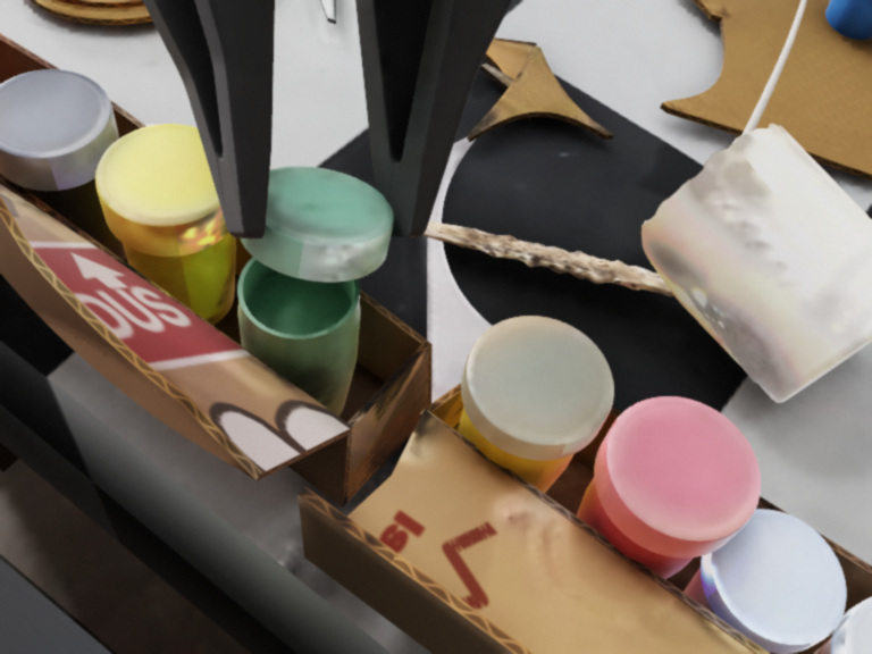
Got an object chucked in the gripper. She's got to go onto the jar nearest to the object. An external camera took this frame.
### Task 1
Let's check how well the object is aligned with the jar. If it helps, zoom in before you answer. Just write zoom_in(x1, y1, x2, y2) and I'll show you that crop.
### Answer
zoom_in(160, 100, 470, 410)
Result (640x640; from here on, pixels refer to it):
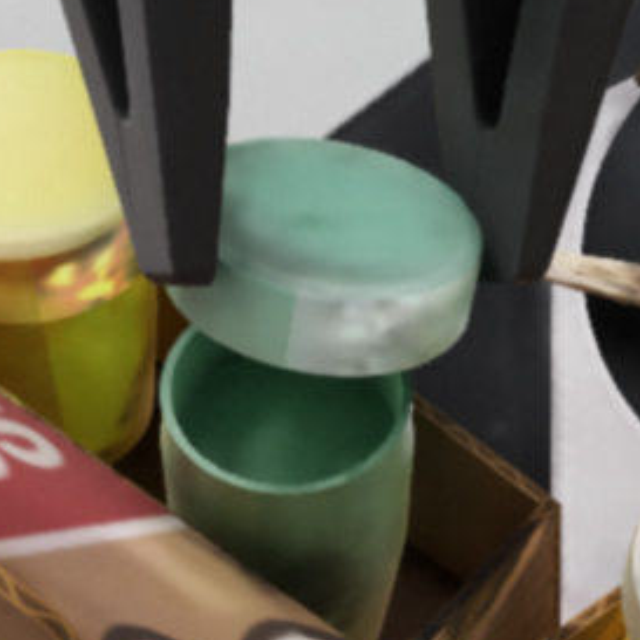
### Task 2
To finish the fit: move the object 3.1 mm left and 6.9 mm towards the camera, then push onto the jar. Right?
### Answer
Not yet. Swing the object's back end 8 deg left and 19 deg towards the camera, pivoting on its leading end. Then make that move, and guide it straight on.
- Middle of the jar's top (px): (287, 388)
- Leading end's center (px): (317, 288)
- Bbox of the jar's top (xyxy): [160, 289, 413, 493]
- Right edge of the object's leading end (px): (467, 307)
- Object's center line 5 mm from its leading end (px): (324, 245)
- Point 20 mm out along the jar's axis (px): (284, 262)
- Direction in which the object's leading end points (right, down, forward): [-0.22, 0.78, 0.58]
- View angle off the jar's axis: 35 deg
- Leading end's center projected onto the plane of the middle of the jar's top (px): (317, 333)
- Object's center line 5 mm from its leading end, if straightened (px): (317, 256)
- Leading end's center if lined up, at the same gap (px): (286, 344)
